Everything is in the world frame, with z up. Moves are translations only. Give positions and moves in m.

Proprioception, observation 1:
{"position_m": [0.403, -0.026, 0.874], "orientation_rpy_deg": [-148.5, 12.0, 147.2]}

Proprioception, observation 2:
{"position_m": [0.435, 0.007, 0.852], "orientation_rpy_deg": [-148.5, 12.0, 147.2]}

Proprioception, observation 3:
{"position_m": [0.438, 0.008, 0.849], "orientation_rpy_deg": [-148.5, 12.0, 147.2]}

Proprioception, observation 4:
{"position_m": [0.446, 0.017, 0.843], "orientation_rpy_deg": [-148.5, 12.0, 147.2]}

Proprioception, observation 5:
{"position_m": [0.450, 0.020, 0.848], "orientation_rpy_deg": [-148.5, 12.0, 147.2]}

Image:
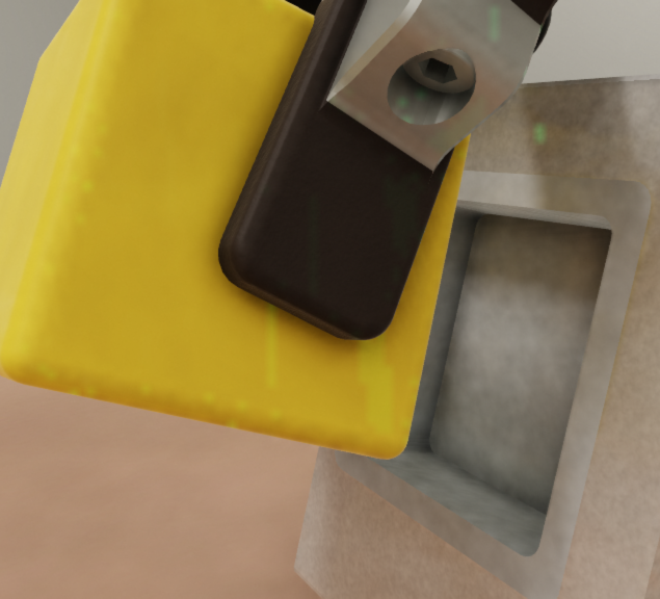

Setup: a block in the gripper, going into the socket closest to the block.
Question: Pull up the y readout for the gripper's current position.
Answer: 0.020
